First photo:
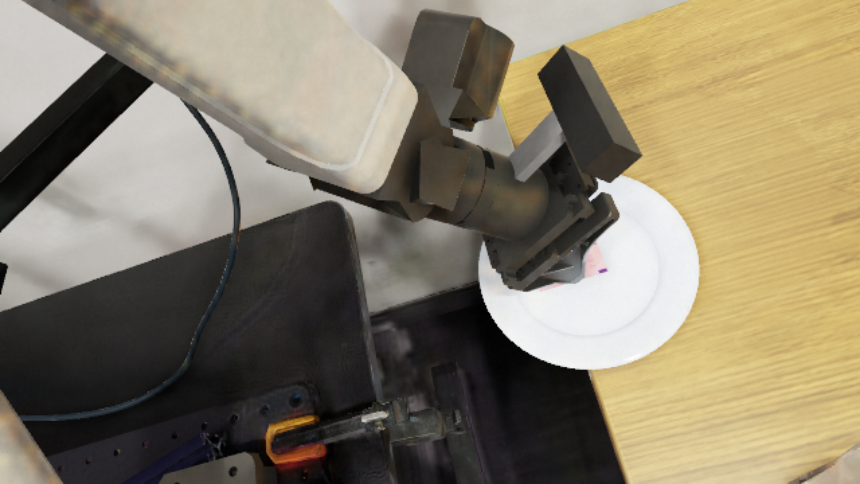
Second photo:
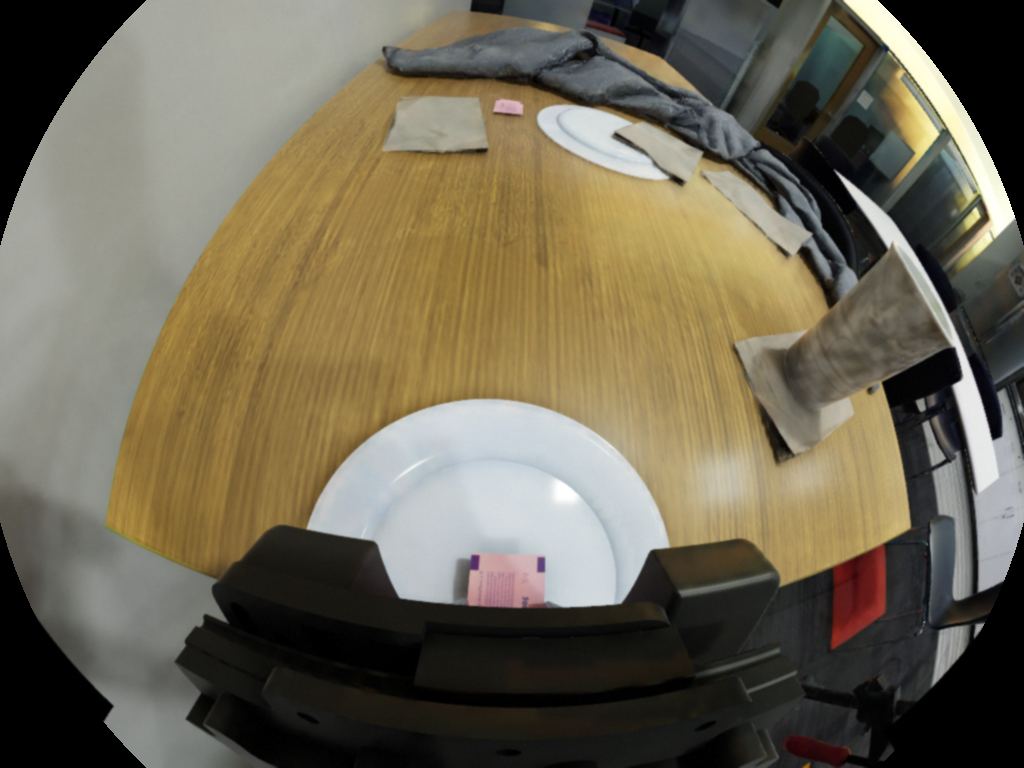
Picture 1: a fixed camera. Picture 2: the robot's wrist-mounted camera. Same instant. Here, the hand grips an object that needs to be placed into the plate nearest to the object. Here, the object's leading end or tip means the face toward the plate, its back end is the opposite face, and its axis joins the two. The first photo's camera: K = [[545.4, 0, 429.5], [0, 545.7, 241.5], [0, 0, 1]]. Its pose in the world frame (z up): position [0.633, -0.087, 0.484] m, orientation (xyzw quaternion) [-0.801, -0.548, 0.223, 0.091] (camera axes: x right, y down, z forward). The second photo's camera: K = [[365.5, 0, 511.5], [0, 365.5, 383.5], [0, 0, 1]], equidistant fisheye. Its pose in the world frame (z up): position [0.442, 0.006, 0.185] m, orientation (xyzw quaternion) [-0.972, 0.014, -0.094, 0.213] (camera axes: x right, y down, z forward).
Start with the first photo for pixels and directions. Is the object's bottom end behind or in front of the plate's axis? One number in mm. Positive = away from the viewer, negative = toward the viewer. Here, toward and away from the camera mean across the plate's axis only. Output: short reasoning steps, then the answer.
Leading end at (568, 266), plate at (583, 262)
Gap along the axis ≈ 7.8 mm
Pushed straight in, it lands at (568, 269)
Its miss has a component of 6.5 px toward the viewer
Scale that way ≈ 1.05 px/mm
Offset = 6.5 / 1.05 = 6.2 mm
So: -6.2

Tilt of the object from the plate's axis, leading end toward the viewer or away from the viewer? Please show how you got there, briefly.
Leading end at (568, 266)
10 mm back along its center line: (567, 261)
If it were straight, that would be at (567, 262)
The difference has a component of 1.6 px away from the viewer
At about 1.08 px/mm, that's 1.6 / 1.08 = 1.5 mm
Its back end leans asin(1.5 / 10) = 9° that way, so its leading end points toward the viewer
So: Toward
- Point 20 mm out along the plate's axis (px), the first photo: (583, 254)
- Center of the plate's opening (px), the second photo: (498, 586)
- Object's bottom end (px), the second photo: (505, 619)
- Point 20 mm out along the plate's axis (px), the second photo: (505, 591)
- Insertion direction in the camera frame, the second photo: [-0.18, 0.42, 0.89]
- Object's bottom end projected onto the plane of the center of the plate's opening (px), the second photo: (502, 615)

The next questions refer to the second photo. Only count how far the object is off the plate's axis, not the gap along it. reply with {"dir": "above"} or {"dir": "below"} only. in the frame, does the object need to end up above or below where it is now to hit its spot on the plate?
{"dir": "above"}
